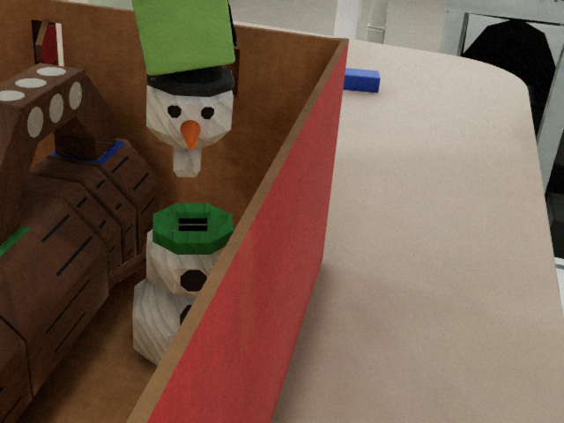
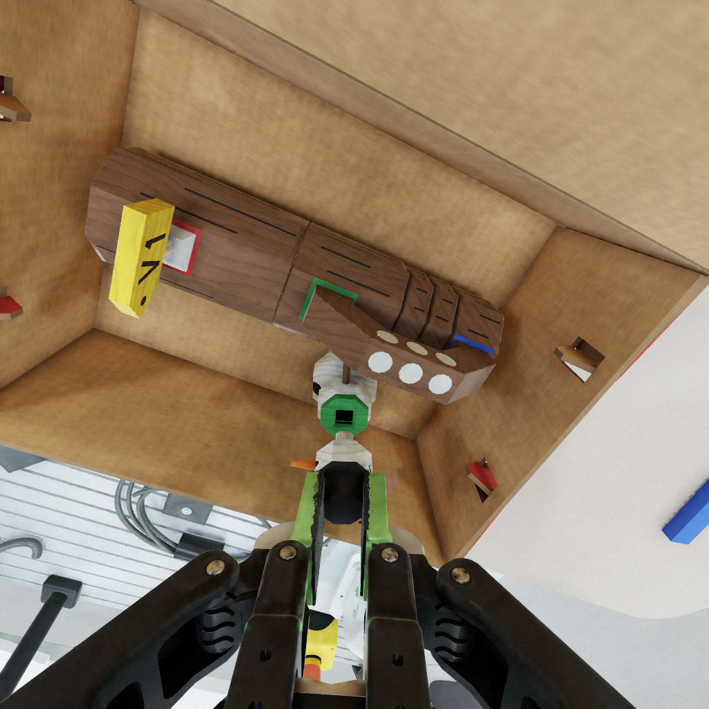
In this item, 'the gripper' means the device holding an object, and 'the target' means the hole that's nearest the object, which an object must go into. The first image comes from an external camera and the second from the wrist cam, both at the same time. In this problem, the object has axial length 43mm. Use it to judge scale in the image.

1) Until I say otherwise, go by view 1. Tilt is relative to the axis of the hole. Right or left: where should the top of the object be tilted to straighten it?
left
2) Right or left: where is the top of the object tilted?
right
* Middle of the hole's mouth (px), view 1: (193, 221)
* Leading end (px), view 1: (186, 173)
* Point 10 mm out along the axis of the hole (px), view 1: (193, 193)
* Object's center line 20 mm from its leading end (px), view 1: (188, 111)
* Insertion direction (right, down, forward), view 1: [-0.08, 0.87, 0.48]
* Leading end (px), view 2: (344, 435)
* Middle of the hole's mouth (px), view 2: (344, 418)
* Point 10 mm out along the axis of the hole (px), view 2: (343, 430)
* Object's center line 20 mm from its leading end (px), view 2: (343, 466)
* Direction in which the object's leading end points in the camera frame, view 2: [-0.01, -0.49, 0.87]
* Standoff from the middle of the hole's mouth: 17 mm
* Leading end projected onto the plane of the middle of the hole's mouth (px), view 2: (344, 414)
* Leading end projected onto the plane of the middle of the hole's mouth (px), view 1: (185, 221)
